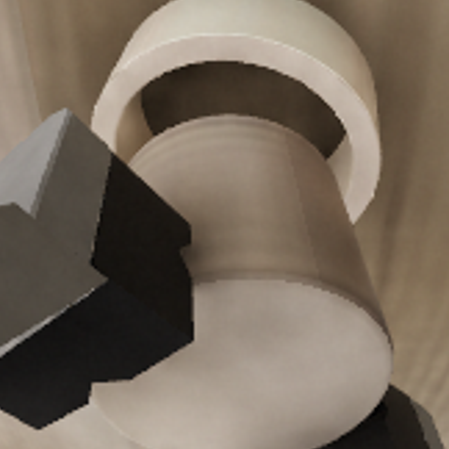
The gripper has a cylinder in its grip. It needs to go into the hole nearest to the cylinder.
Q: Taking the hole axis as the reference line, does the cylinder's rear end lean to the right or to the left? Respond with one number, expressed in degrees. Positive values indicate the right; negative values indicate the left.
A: 9
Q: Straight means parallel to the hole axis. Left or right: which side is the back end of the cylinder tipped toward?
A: Right
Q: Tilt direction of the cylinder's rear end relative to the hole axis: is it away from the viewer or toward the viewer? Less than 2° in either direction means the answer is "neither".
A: Toward
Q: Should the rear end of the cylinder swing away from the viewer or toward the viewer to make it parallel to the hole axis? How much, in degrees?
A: 10° away
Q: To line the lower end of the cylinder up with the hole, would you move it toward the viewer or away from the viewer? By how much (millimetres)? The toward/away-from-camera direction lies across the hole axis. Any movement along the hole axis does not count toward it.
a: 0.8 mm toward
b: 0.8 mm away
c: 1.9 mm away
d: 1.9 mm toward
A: d
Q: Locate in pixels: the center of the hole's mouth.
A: (231, 165)
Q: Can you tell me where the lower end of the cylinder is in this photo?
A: (227, 212)
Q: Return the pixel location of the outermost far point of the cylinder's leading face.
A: (214, 293)
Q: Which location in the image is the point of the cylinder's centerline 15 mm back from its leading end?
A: (233, 291)
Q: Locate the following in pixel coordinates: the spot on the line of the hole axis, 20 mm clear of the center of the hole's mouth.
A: (208, 277)
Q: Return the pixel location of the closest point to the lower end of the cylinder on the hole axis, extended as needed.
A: (224, 200)
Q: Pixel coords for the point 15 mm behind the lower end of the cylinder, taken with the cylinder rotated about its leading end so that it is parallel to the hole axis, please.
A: (210, 303)
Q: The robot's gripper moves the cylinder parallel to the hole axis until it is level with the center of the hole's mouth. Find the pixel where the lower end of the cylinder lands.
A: (234, 176)
